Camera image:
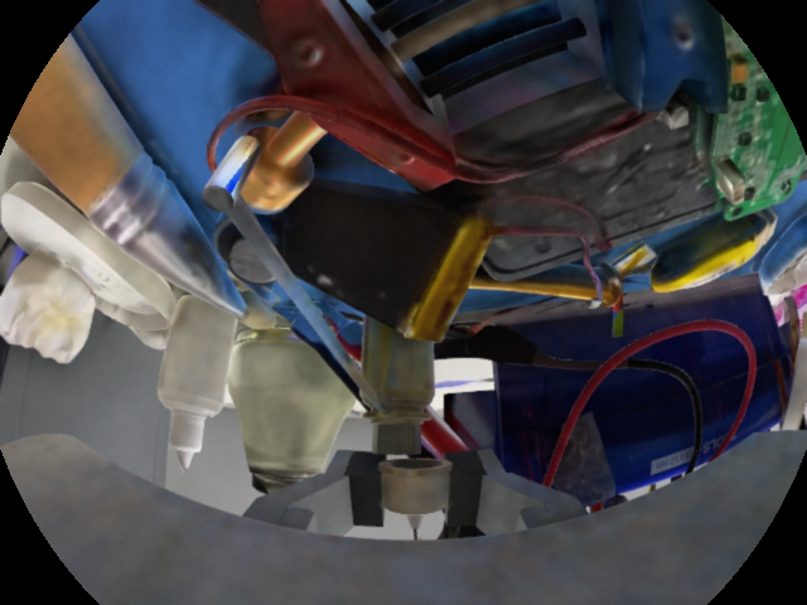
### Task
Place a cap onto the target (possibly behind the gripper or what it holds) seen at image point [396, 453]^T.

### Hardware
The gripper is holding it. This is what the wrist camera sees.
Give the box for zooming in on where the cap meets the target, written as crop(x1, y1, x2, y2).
crop(310, 410, 480, 580)
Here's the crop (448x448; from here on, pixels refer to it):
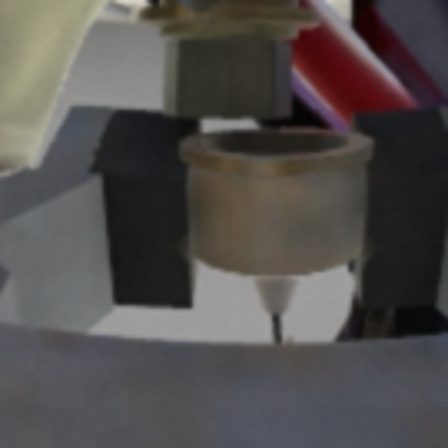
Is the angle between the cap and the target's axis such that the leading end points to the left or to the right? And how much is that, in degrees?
0.3 degrees left
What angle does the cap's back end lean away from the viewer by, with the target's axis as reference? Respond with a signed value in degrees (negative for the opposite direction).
5.4
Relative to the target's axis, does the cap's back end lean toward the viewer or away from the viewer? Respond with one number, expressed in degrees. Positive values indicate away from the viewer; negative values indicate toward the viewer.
5.4
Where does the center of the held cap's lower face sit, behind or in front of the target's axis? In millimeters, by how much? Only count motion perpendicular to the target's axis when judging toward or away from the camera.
Unclear from this view: somewhere between 30 mm in front and 0 mm. A closer look or another angle would help.
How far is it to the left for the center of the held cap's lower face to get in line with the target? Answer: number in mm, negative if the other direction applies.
5
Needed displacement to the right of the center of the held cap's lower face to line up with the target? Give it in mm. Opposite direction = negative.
-5
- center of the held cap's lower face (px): [276, 142]
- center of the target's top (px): [227, 116]
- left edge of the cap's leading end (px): [179, 141]
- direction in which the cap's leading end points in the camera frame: [0.00, -0.93, 0.37]
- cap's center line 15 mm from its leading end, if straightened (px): [275, 279]
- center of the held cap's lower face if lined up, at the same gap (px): [227, 139]
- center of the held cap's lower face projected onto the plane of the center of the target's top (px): [276, 118]
